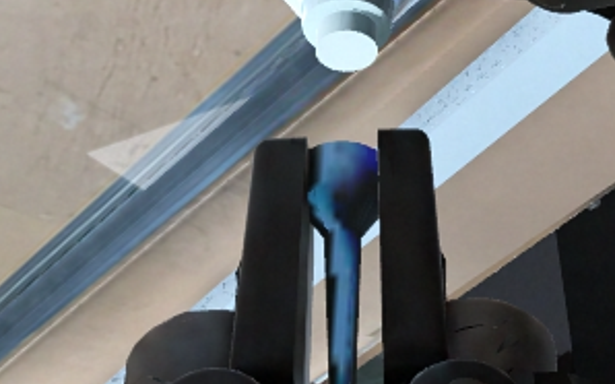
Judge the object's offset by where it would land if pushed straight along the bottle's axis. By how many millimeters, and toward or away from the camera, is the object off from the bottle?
2 mm away from the camera.
